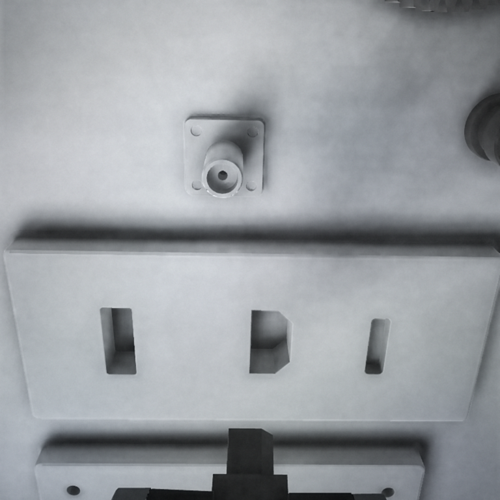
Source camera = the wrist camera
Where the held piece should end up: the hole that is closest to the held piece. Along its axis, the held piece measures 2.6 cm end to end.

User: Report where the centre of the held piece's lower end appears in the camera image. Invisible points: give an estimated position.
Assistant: (250, 453)
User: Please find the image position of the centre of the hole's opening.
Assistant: (270, 343)
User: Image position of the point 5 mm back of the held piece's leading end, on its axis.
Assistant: (250, 478)
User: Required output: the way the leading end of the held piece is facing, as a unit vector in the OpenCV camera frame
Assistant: [0.01, -0.61, 0.79]
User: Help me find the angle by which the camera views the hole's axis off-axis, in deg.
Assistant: 34
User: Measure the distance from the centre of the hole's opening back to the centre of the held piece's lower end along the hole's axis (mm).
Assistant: 34.4
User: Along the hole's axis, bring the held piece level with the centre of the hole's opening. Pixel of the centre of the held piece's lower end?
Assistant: (248, 349)
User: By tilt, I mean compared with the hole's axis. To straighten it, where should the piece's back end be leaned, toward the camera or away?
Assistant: It should be leaned toward the camera.
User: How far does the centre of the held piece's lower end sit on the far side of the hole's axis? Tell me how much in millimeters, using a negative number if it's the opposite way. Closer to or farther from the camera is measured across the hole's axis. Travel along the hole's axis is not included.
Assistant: 1.4
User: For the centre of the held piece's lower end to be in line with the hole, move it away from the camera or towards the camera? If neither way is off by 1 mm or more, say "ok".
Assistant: Towards
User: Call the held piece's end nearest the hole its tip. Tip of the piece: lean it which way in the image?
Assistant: Left
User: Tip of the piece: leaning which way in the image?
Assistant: Right
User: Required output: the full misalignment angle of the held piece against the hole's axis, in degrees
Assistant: 14
